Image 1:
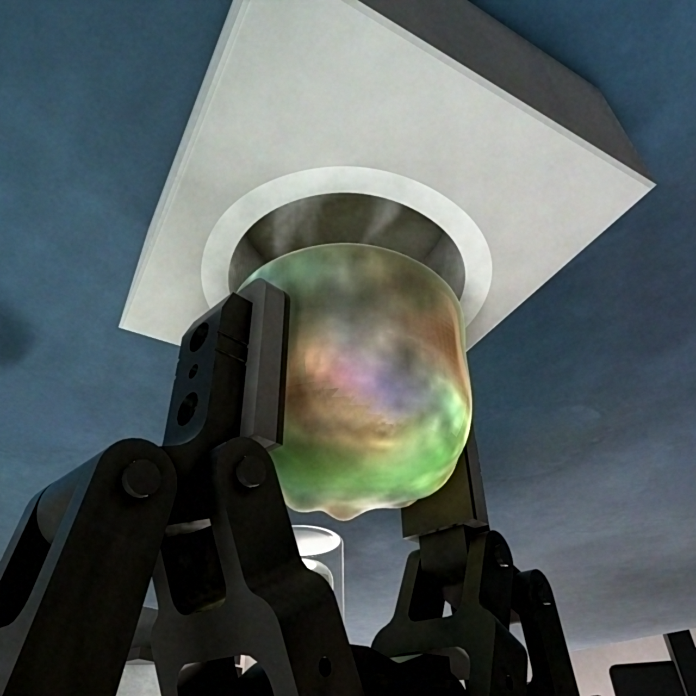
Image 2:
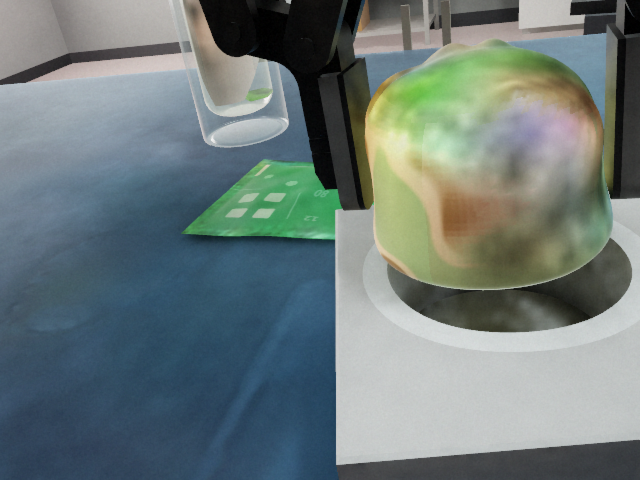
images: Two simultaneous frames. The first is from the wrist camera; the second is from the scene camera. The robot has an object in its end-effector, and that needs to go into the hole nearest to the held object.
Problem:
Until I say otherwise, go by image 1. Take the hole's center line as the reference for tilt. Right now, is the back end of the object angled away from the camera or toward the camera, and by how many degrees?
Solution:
Away from the camera, 4 degrees
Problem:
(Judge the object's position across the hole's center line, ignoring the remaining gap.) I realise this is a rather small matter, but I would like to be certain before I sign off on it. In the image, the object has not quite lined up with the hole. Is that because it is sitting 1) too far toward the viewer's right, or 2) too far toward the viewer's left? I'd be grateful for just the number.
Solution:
2
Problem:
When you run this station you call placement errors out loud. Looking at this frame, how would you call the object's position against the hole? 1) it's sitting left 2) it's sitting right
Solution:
1
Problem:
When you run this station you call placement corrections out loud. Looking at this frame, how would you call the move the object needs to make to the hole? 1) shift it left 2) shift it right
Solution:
2
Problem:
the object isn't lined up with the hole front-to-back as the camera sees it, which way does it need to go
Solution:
forward, toward the camera
